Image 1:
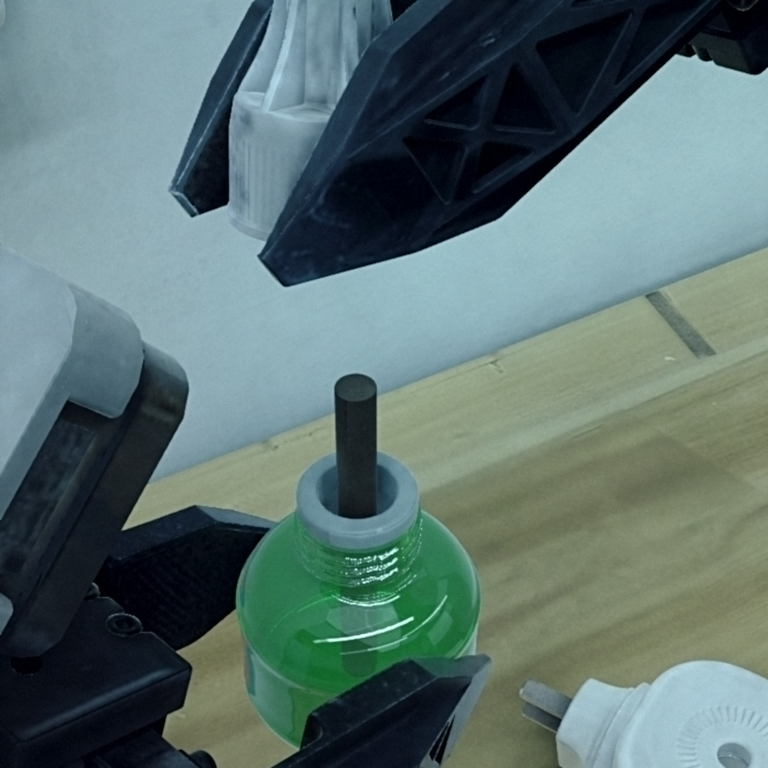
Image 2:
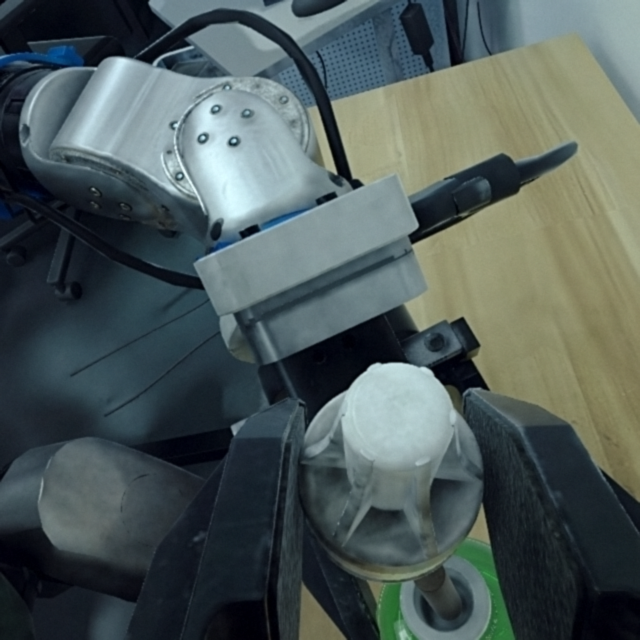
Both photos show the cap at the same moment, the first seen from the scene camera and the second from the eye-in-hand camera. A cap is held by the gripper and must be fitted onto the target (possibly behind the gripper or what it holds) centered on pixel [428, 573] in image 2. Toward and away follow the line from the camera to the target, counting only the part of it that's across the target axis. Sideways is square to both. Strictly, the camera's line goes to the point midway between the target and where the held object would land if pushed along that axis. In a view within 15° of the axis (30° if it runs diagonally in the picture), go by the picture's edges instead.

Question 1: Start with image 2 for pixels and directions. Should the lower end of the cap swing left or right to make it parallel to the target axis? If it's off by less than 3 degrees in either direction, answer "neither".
Right
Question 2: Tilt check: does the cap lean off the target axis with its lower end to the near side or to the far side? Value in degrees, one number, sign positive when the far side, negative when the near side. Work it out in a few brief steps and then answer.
Lower end at (385, 491)
30 mm back along its center line: (393, 440)
If it were straight, that would be at (337, 405)
The difference has a component of 53.2 px to the near side
At about 7.07 px/mm, that's 53.2 / 7.07 = 7.5 mm
Its upper end leans asin(7.5 / 30) = 14° that way, so its lower end points to the far side
So: 14
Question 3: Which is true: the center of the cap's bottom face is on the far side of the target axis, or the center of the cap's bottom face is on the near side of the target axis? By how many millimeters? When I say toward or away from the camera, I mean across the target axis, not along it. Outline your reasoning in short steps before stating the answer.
Image 2: lower end at (385, 491), target at (428, 573)
Image 1: lower end at (326, 218), target at (355, 386)
Let g be the gap along the axis, d the offset away from image 2's camera, and s the offset to the right in image 2
s ≈ 0.7 mm
In image 2 it looks 13.9 mm out along the axis: 0.27 g + 0.96 d - 0.01 s = 13.9
In image 1 it looks 23.9 mm out along the axis: 0.76 g - 0.5 d + 0.41 s = 23.9
Solving: g = 34.3 mm, d = 4.9 mm
So: Far side, 4.9 mm
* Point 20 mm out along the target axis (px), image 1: (352, 285)
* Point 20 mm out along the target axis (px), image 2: (411, 544)
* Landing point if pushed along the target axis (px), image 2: (419, 550)
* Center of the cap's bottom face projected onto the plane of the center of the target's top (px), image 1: (333, 400)
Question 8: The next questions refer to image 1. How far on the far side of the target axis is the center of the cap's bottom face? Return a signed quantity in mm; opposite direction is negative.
-3.3
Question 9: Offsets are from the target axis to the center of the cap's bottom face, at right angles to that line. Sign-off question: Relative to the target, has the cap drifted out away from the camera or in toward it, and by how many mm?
In toward the camera, 3.3 mm
